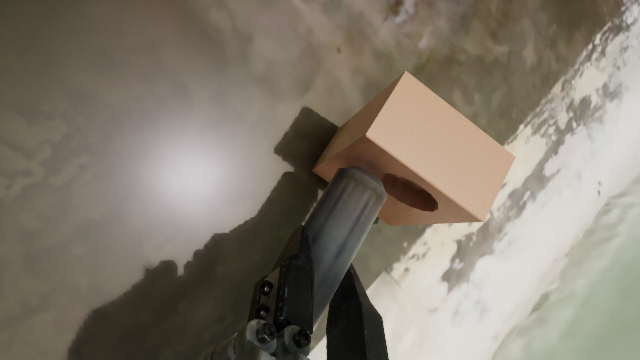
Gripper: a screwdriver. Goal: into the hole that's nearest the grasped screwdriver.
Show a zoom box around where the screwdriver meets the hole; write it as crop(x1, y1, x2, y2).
crop(280, 110, 480, 310)
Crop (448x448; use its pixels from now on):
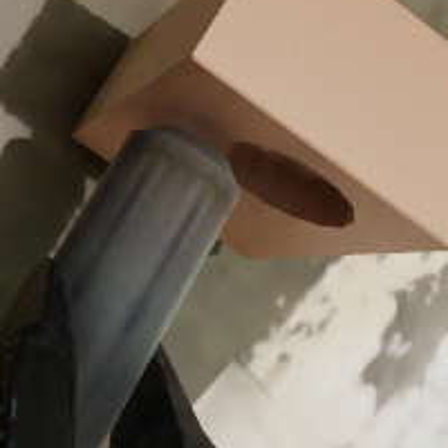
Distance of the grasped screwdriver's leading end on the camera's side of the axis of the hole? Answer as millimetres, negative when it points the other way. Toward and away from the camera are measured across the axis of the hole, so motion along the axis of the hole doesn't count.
-1.6
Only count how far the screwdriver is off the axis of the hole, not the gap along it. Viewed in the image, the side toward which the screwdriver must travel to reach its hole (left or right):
Right
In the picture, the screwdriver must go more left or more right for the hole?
More right
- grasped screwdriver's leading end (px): (193, 150)
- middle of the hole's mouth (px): (283, 185)
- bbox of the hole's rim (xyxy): [216, 141, 354, 228]
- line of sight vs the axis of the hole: 70°
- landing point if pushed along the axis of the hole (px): (198, 140)
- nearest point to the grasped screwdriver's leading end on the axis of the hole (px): (277, 195)
